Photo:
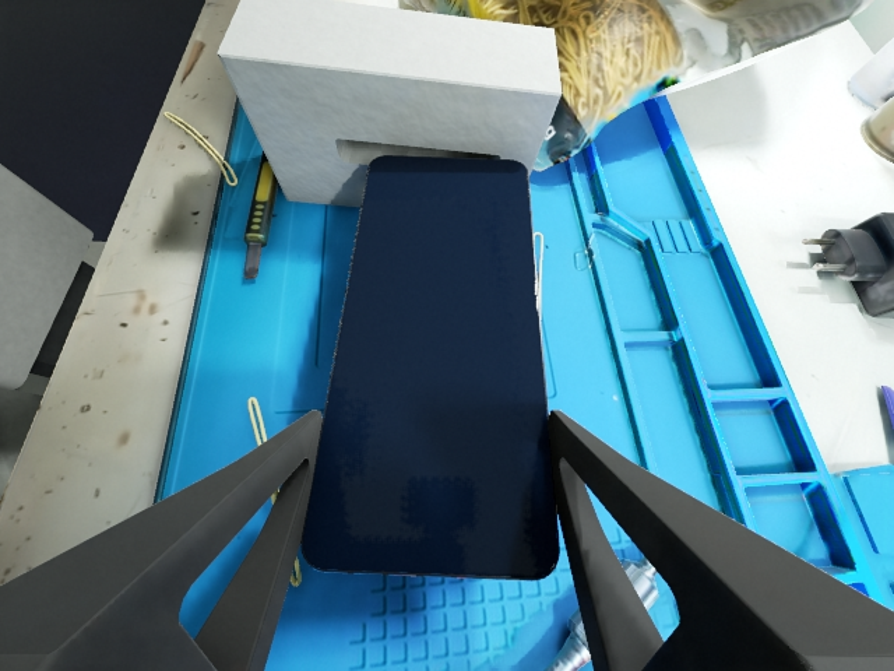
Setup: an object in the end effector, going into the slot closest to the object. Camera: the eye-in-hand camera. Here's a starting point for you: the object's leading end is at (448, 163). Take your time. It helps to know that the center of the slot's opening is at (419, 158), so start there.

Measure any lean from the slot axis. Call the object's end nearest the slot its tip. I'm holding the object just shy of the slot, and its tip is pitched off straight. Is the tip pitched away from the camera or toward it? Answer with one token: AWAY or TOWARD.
AWAY
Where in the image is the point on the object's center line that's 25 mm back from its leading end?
(446, 203)
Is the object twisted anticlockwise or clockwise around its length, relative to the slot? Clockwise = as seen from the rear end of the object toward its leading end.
Anticlockwise
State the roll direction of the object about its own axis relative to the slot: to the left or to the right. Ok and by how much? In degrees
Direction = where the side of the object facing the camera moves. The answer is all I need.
4° left
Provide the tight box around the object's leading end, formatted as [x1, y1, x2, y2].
[378, 153, 517, 172]
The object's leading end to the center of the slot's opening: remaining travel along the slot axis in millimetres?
4.7 mm
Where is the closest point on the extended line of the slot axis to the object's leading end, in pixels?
(418, 166)
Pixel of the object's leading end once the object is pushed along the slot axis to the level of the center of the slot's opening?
(449, 156)
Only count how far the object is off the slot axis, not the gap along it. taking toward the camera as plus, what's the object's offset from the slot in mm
+3.4 mm
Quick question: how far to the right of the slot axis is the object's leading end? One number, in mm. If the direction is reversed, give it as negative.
14.4
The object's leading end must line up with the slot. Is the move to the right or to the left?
Left
